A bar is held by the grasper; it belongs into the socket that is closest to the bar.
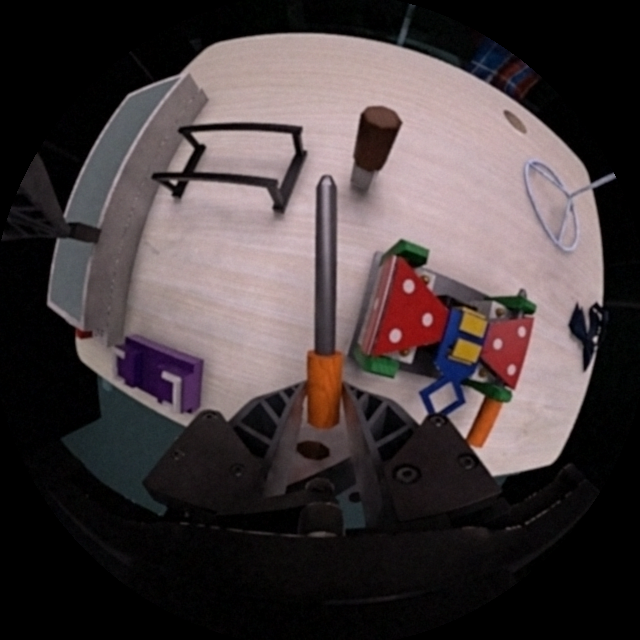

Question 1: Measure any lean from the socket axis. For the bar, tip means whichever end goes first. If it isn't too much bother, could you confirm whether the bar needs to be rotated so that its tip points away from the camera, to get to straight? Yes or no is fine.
No

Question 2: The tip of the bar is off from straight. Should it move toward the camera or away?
toward

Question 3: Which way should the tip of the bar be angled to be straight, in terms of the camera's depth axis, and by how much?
Toward the camera, 7°

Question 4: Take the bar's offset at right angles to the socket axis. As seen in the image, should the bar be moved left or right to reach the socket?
Left

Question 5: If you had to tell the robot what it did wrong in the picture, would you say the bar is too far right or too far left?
I'd say it's too far right.

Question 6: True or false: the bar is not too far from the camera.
False

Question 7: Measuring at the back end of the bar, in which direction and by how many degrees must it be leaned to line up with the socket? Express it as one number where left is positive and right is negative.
-10°
